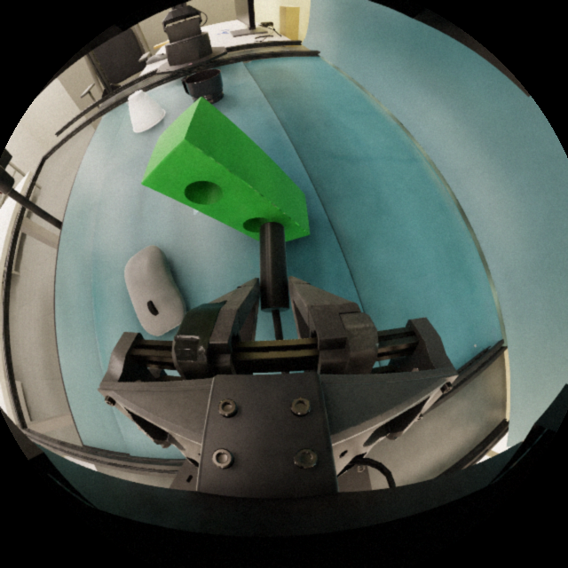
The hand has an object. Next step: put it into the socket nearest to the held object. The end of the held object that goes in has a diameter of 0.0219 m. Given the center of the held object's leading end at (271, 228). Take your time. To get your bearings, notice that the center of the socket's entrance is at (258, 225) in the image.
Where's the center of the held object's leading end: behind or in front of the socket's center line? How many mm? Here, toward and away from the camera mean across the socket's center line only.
in front, 0.9 mm
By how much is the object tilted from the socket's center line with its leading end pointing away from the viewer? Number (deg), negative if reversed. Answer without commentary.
5
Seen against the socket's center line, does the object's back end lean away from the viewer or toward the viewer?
toward
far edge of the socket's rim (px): (259, 232)
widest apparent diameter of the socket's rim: 31 px
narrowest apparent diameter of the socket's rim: 15 px
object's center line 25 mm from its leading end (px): (272, 253)
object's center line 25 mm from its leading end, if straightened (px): (273, 254)
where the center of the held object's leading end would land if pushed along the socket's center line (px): (271, 224)
